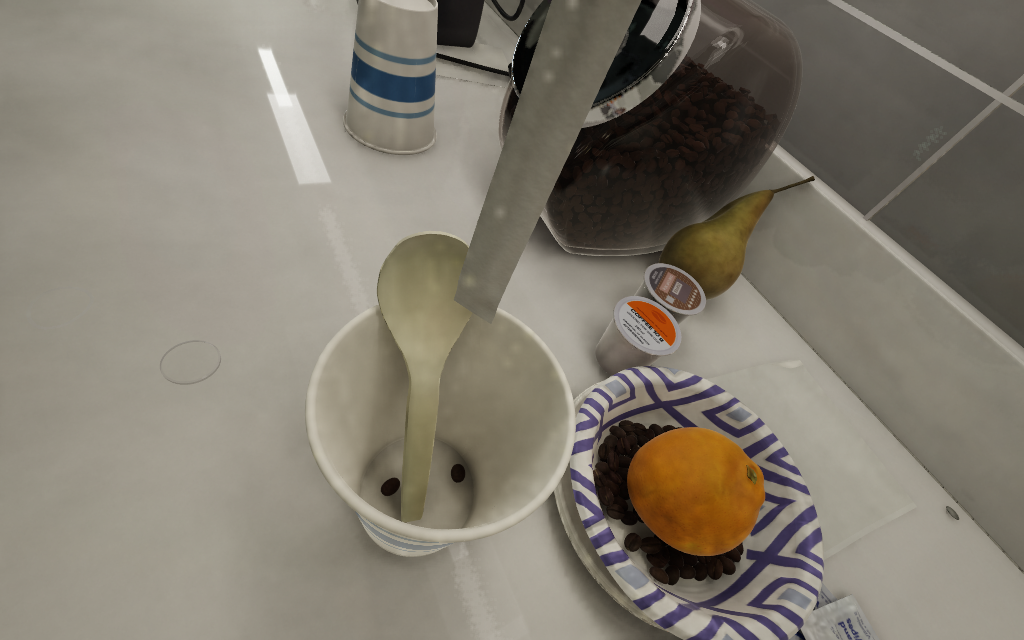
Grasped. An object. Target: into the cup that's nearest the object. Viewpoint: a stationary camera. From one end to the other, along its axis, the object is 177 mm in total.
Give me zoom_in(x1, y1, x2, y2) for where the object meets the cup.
zoom_in(260, 90, 800, 630)
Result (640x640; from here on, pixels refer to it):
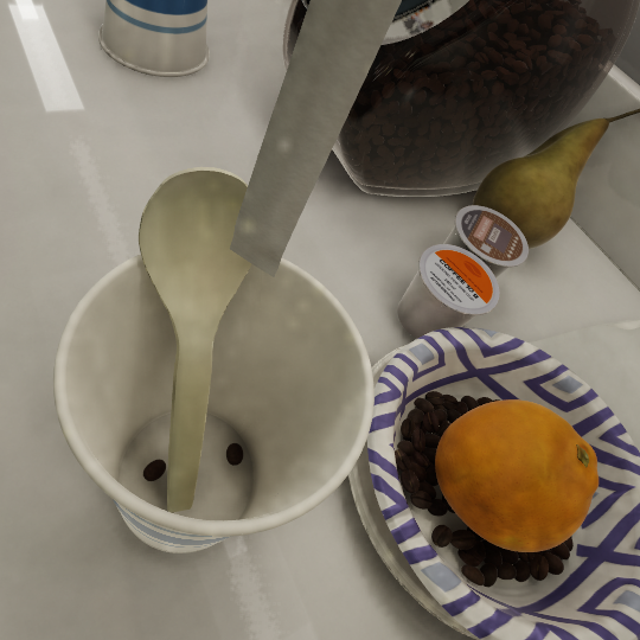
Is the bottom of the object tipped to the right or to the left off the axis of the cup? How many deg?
Left, 3°
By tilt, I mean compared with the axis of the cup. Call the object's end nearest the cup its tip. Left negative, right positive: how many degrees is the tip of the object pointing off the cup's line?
-3°
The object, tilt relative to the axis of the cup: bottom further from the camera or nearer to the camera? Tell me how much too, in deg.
Nearer, 1°
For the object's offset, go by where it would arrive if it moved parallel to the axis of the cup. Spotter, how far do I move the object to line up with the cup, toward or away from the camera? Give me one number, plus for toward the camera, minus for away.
+8 mm
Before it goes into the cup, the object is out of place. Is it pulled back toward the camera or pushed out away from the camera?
Pushed out
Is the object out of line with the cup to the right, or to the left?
left
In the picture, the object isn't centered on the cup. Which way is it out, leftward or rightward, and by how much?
Leftward, 2 mm
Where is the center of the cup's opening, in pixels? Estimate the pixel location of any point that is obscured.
x=227, y=361
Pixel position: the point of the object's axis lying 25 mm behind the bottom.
x=282, y=188
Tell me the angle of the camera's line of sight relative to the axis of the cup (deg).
29°
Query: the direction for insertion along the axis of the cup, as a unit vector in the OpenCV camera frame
[-0.27, 0.60, 0.76]
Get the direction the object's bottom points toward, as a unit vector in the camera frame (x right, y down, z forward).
[-0.32, 0.59, 0.74]
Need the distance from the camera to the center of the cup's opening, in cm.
14.9 cm
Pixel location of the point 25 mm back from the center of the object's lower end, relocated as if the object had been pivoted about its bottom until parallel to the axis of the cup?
x=276, y=187
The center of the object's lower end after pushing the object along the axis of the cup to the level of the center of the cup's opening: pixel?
x=227, y=336
